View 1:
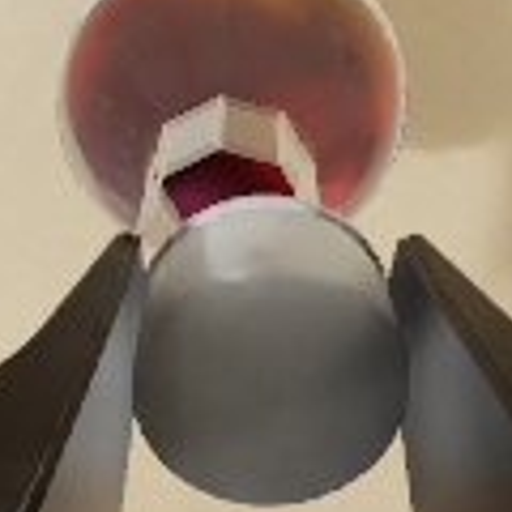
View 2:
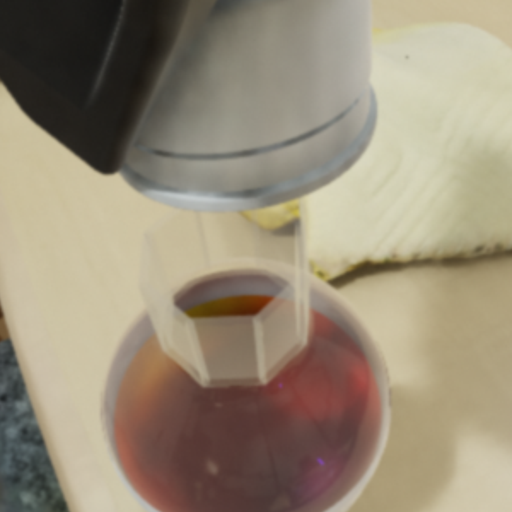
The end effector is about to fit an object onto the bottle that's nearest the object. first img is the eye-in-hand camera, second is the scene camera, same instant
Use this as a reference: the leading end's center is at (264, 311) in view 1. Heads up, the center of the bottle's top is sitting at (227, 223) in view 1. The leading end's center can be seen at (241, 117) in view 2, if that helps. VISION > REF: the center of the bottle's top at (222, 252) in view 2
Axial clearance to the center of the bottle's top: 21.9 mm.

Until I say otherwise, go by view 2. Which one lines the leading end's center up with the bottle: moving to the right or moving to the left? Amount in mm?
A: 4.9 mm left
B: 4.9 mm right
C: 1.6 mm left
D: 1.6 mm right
A
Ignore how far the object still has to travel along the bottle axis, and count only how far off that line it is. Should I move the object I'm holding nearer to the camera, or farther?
I should move it nearer.
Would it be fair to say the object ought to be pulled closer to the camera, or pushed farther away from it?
pulled
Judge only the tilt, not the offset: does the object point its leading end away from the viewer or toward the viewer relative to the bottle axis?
toward
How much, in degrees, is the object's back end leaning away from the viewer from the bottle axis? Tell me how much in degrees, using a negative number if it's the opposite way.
3
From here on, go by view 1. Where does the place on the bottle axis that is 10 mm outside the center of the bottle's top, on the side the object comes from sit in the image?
(226, 253)
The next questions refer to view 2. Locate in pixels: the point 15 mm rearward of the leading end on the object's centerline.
(219, 6)
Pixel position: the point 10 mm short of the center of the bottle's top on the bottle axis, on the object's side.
(214, 205)
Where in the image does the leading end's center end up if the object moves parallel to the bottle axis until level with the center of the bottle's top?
(253, 233)
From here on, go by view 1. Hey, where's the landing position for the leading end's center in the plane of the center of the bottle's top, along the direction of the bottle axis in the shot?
(262, 239)
